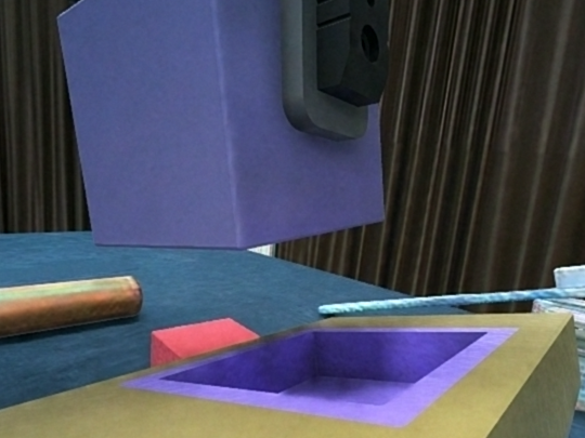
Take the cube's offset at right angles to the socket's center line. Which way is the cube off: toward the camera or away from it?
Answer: Away from the camera, 15 mm.
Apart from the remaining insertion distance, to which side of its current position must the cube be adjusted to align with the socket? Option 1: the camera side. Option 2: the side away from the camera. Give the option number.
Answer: 1
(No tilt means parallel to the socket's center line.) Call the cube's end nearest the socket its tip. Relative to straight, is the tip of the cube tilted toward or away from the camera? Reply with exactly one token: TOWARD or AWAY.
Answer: AWAY
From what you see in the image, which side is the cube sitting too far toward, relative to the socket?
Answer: The left
